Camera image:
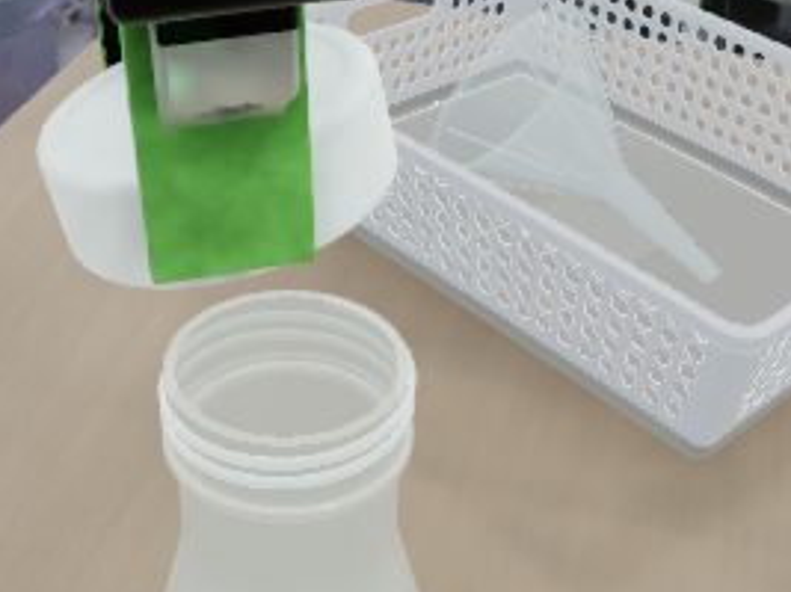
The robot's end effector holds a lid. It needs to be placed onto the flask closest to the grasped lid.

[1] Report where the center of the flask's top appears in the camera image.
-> (287, 361)
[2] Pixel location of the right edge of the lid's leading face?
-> (397, 156)
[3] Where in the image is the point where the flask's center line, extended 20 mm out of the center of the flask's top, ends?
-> (285, 270)
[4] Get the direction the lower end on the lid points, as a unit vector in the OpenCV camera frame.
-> [0.22, 0.76, 0.61]
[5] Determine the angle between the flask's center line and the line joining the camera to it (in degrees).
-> 51
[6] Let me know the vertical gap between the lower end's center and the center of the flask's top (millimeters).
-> 39.5
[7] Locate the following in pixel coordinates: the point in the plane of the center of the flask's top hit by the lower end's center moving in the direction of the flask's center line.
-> (240, 382)
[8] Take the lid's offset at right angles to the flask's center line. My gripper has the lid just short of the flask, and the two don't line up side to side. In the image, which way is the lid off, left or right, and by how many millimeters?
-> Left, 8.7 mm
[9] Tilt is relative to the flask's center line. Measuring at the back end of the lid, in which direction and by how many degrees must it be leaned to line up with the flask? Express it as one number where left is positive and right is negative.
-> -12°
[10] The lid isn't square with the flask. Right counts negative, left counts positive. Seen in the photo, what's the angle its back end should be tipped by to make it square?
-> -12°
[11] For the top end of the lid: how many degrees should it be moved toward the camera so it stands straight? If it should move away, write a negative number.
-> +2°
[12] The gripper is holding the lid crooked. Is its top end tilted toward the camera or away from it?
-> away
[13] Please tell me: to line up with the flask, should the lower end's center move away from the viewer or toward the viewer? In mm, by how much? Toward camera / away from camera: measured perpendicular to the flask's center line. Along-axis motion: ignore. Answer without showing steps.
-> 5.7 mm away
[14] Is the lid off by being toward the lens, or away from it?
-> Toward the lens, 5.7 mm.
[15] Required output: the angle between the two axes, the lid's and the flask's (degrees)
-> 13
